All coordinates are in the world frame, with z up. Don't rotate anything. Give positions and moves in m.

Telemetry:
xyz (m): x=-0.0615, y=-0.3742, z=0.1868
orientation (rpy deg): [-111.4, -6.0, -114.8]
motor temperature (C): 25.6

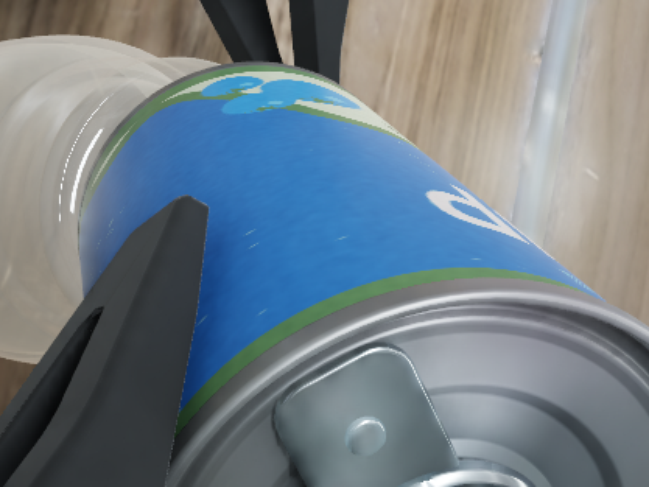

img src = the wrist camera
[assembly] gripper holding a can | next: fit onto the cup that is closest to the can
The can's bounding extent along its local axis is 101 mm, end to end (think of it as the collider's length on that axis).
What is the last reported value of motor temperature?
25.6 C
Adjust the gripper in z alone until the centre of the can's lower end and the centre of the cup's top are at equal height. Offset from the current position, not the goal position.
x=0.0000, y=0.0000, z=-0.0164
